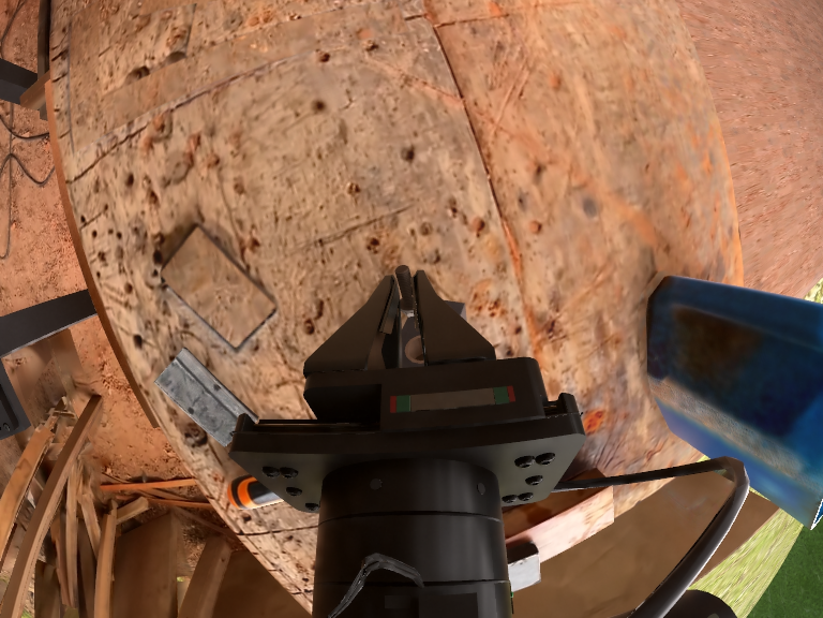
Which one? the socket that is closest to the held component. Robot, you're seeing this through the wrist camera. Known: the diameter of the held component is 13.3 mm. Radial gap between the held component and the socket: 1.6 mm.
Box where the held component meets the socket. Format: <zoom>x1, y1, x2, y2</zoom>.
<zoom>370, 240, 500, 370</zoom>
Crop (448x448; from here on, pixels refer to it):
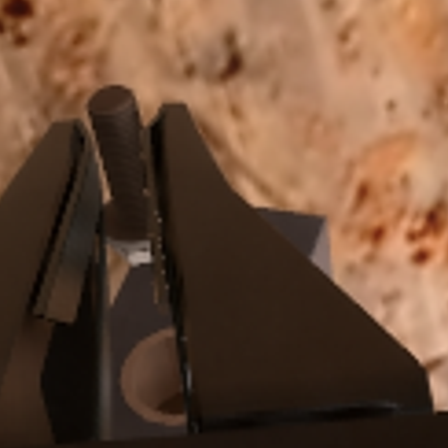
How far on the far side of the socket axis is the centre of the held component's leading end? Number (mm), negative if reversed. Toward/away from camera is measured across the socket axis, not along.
+0.6
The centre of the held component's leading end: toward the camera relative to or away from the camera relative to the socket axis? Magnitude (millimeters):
away, 0.6 mm
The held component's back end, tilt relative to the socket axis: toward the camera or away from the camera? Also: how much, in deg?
away, 8°
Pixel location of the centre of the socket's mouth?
(180, 373)
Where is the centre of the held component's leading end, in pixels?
(148, 245)
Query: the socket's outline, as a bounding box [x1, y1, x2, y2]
[132, 334, 228, 415]
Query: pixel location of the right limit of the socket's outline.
(228, 361)
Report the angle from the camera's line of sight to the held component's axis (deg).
52°
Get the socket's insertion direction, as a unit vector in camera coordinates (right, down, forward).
[0.17, 0.67, 0.72]
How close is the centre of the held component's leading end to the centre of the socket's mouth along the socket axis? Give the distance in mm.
31.0 mm
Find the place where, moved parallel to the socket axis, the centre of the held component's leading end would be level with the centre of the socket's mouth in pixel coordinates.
(179, 371)
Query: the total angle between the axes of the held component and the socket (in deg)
8°
